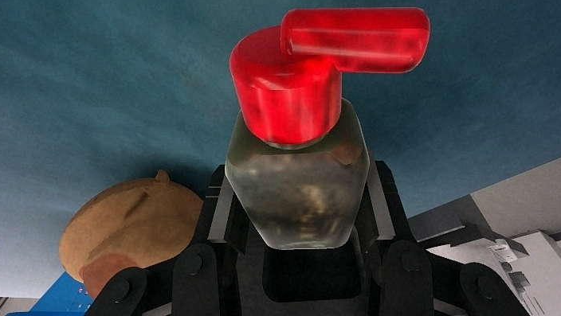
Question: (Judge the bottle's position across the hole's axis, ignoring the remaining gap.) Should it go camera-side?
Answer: Yes.

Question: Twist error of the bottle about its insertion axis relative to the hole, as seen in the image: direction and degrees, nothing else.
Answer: clockwise 2°

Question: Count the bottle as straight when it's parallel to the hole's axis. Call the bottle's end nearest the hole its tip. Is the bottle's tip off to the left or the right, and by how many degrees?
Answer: The left, 3°
